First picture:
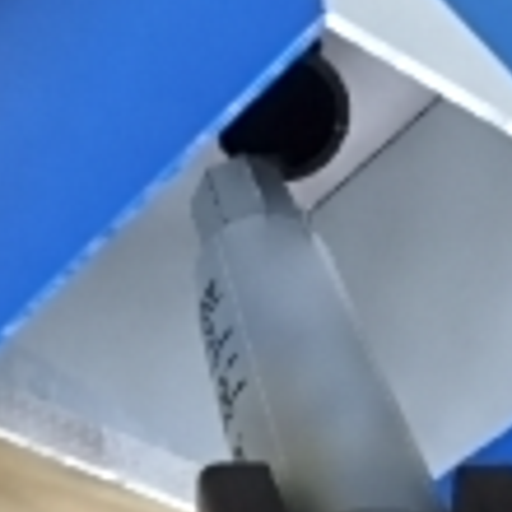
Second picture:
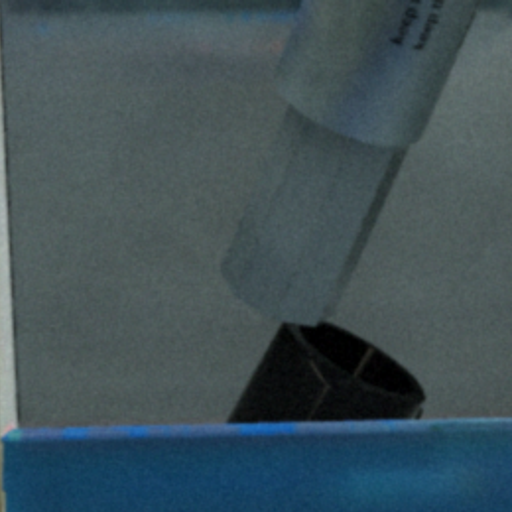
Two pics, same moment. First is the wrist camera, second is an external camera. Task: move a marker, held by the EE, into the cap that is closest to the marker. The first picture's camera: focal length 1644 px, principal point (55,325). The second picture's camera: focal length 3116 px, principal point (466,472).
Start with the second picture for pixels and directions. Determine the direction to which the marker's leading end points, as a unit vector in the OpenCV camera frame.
[-0.38, 0.79, 0.48]

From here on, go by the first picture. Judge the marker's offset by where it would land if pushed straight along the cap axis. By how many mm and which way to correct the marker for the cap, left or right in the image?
7.0 mm right

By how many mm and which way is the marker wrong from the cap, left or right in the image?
7.0 mm left

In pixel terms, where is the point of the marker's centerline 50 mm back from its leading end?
(285,329)

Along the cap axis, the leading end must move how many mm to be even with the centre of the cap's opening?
4.5 mm

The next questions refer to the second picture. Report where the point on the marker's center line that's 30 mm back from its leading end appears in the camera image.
(360,99)

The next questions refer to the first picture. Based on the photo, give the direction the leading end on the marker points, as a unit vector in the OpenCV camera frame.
[-0.02, -0.40, 0.91]

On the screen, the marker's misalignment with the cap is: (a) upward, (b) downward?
(b) downward

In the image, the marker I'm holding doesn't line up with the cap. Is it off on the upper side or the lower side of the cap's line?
lower

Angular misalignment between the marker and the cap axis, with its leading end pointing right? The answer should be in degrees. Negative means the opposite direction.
-2

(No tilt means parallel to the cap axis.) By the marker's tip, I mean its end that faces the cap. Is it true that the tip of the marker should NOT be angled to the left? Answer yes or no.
yes

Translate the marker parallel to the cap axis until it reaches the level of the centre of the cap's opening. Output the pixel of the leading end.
(237,200)

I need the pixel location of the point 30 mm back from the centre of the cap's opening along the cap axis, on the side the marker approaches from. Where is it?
(306,124)

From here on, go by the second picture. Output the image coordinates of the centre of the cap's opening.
(356,357)

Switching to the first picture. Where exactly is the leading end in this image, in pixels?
(240,203)

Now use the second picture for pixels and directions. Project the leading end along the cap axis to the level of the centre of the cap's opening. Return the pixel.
(261,319)

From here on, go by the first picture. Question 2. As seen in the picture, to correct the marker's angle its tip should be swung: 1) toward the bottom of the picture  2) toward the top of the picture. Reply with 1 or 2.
1

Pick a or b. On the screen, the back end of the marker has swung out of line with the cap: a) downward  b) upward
a

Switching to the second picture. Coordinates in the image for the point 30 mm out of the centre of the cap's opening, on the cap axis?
(466,170)

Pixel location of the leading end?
(277,291)

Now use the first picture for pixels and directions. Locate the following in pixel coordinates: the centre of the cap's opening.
(282,114)

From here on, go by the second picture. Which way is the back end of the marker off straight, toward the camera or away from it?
Toward the camera, by 13°.
